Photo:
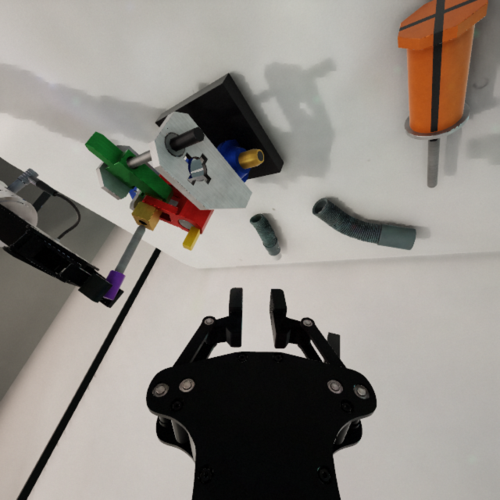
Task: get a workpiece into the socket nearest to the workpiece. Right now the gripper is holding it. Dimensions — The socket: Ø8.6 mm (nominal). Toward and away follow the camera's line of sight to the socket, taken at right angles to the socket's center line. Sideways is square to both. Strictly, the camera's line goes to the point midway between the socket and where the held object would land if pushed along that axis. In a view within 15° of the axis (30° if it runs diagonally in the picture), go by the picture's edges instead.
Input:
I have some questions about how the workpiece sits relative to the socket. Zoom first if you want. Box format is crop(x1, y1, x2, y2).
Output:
crop(80, 190, 180, 290)
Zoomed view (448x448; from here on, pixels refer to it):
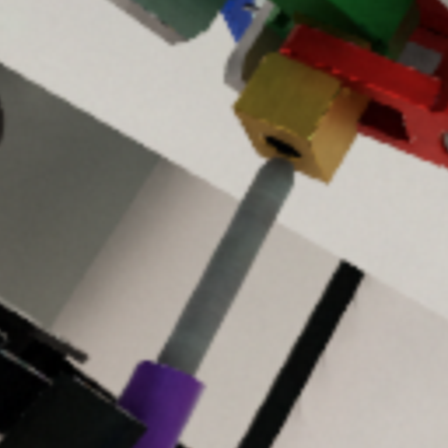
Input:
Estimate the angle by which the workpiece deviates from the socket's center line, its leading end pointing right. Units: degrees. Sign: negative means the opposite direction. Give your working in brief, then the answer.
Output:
Leading end at (284, 161)
50 mm back along its center line: (178, 363)
If it were straight, that would be at (165, 360)
The difference has a component of 12.8 px right
At about 5.23 px/mm, that's 12.8 / 5.23 = 2.4 mm
Its rear end leans asin(2.4 / 50) = 3° that way, so its leading end points left
Final answer: -3
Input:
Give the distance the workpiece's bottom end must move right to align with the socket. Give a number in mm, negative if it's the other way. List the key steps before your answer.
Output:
Leading end at (284, 161), socket at (281, 147)
Gap along the axis ≈ 2.9 mm
Pushed straight in, it lands at (290, 151)
Its miss has a component of 9.3 px right
Scale that way ≈ 4.8 px/mm
Offset = 9.3 / 4.8 = 1.9 mm
Final answer: -1.9
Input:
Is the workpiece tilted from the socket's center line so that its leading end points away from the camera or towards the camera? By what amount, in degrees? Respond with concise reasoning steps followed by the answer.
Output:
If it were straight, the workpiece would be seen about 73° from end-on
It's seen about 70° from end-on
Its rear end leans 73 - 70 = 3° towards the camera, so its leading end points away from the camera
Final answer: Away, 3 degrees
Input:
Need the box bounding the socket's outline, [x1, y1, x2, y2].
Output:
[262, 136, 300, 159]
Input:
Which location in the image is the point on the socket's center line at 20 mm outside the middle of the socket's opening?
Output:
(236, 222)
